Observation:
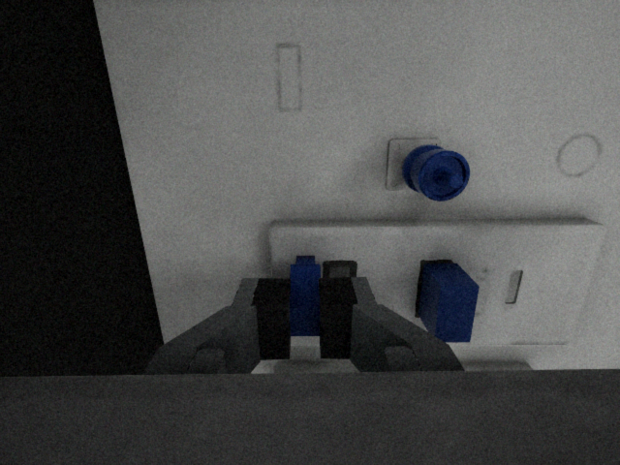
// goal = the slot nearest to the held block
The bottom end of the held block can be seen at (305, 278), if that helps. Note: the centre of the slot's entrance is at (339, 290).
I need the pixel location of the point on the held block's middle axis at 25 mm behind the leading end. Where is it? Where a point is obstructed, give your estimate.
(304, 320)

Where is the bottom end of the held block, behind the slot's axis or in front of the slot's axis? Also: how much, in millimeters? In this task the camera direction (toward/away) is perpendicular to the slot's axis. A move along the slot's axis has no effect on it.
in front, 6 mm

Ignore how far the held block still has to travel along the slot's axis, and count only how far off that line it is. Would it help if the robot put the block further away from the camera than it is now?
Yes

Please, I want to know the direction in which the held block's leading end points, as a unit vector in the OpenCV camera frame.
[-0.01, -0.35, 0.94]

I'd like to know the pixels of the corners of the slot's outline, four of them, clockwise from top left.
(329, 266), (350, 266), (348, 312), (329, 312)

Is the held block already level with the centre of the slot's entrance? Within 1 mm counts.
yes

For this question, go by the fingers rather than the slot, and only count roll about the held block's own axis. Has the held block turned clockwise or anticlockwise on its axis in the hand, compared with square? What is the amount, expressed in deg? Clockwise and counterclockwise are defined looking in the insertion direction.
clockwise, 1°

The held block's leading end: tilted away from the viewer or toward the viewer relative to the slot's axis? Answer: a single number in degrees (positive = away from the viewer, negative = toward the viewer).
-1

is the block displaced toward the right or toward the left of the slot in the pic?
toward the left

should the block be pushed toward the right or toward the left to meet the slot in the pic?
toward the right

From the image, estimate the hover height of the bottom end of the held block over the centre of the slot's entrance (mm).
1 mm

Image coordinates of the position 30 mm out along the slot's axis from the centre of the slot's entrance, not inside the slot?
(347, 344)

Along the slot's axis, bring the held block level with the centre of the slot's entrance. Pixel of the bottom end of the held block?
(305, 277)

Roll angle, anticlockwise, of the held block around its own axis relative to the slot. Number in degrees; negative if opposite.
-1

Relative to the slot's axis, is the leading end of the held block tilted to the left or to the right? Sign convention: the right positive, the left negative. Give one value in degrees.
-1

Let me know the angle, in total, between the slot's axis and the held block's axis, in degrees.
2°
